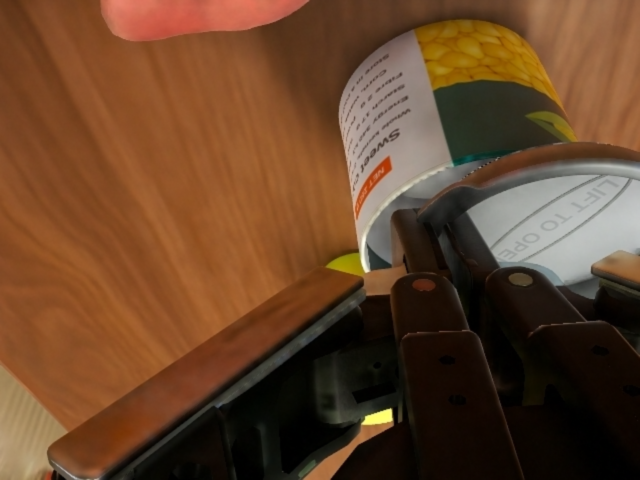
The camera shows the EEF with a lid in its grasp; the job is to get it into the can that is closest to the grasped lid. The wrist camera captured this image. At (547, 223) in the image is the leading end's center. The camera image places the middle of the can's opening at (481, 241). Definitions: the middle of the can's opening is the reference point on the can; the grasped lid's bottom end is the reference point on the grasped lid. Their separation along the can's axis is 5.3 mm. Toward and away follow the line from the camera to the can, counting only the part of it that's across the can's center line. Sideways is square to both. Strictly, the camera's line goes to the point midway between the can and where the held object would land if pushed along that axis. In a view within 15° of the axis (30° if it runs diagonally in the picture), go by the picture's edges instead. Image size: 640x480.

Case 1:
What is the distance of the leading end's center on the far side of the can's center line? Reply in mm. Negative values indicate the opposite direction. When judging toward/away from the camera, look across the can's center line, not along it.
-6.0
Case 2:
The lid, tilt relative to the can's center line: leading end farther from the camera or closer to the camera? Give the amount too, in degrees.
1° closer
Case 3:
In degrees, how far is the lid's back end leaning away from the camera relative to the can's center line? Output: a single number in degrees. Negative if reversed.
1
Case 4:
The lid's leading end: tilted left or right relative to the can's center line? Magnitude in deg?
7° right
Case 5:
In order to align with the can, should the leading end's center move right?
No
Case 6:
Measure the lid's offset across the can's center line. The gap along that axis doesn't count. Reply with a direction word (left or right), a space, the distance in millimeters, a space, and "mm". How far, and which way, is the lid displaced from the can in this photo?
right 16.8 mm
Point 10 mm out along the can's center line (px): (490, 271)
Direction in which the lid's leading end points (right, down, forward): [0.02, -0.81, 0.59]
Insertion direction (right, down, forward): [-0.09, -0.77, 0.63]
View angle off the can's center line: 53°
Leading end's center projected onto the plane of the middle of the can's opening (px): (541, 207)
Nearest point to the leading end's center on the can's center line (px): (486, 256)
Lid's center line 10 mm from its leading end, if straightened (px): (559, 254)
